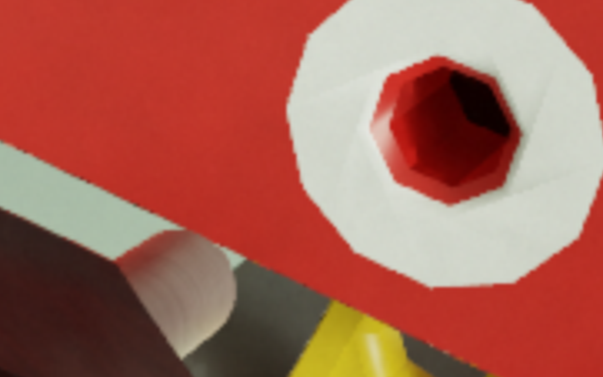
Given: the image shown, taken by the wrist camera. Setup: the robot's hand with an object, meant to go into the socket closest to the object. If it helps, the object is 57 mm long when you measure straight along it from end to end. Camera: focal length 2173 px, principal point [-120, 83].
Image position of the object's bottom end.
[212, 262]
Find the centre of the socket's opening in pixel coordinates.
[440, 133]
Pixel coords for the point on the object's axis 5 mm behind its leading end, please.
[181, 284]
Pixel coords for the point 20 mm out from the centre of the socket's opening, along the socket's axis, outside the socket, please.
[317, 230]
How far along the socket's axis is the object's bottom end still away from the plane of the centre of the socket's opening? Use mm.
24.5 mm
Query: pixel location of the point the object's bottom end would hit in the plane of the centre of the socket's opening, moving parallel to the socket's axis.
[375, 141]
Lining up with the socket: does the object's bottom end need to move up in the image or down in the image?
Up
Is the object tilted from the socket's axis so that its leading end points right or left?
Left
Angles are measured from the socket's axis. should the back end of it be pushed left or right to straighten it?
left
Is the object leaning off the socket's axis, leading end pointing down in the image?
Yes
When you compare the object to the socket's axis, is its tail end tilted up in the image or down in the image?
Up
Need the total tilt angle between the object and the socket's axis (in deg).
9°
